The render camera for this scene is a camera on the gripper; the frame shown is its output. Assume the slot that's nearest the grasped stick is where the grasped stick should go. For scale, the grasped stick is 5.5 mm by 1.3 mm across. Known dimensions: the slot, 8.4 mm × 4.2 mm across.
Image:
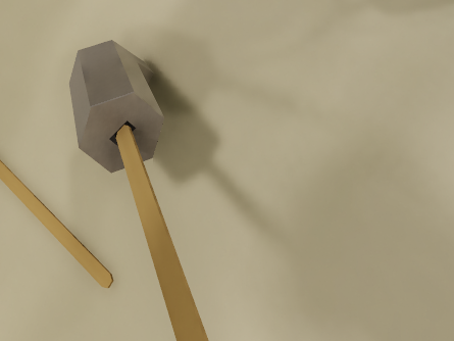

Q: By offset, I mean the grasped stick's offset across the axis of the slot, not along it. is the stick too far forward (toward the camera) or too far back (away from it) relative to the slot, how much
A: too far forward, 2.2 mm
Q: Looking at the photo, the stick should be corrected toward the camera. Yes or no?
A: No
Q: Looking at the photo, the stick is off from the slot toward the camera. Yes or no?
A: Yes
